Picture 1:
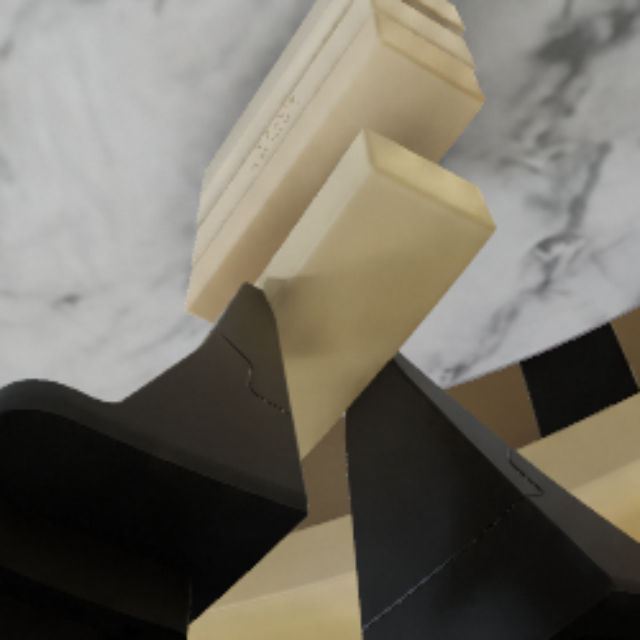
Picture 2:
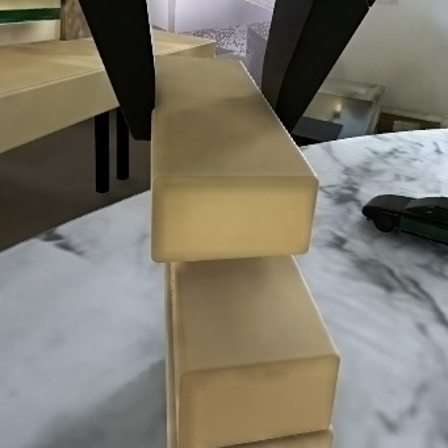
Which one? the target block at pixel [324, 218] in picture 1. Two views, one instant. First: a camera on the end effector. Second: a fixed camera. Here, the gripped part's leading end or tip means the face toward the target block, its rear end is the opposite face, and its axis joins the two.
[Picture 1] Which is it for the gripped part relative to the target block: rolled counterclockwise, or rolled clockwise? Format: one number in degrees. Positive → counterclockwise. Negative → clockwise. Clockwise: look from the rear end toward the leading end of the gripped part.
1

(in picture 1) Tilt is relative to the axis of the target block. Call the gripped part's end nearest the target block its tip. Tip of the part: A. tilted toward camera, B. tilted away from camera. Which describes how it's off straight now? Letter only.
B

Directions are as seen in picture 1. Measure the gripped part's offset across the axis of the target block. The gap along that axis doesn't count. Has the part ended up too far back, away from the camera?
Yes

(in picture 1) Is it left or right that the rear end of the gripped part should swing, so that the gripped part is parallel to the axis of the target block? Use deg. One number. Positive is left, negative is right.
2

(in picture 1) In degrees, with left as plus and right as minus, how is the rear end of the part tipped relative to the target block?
-2°

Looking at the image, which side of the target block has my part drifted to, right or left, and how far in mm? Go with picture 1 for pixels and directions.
Left, 3 mm

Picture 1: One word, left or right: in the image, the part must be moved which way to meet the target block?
right
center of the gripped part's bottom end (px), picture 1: (309, 312)
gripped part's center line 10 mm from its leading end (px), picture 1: (310, 346)
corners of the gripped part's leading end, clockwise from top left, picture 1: (363, 123), (481, 186), (267, 450), (162, 409)
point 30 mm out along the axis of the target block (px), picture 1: (327, 324)
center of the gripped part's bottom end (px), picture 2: (208, 159)
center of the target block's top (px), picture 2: (231, 239)
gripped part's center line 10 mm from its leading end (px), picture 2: (211, 116)
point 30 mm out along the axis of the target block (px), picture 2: (240, 99)
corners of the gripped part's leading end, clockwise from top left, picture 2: (150, 103), (237, 106), (310, 256), (150, 266)
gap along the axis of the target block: 13 mm
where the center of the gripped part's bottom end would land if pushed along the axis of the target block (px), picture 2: (206, 214)
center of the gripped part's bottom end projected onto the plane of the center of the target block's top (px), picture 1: (309, 268)
